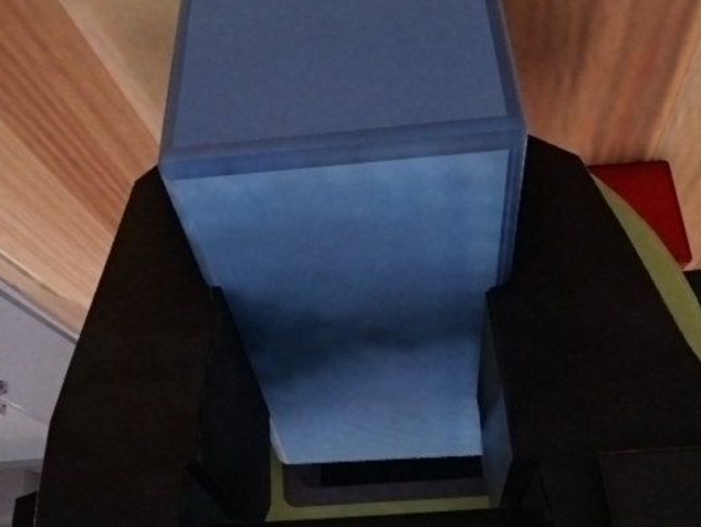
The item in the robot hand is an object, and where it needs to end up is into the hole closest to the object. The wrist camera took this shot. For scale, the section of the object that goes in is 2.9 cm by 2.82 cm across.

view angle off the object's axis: 29°
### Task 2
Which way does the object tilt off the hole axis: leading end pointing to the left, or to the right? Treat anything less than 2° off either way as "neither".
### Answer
neither
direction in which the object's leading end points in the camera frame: [0.14, 0.57, 0.81]
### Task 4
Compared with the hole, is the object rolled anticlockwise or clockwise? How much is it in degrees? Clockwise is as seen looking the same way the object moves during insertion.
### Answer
clockwise, 1°
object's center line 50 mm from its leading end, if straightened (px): (362, 211)
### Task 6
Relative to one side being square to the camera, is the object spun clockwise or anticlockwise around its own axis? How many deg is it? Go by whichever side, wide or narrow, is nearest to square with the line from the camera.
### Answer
clockwise, 3°
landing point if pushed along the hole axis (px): (378, 379)
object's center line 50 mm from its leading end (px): (347, 111)
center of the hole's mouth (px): (395, 378)
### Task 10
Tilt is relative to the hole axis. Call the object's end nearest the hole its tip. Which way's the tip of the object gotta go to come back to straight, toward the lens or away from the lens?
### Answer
Away
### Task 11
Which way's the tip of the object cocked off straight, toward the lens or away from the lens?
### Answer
Toward
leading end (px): (377, 368)
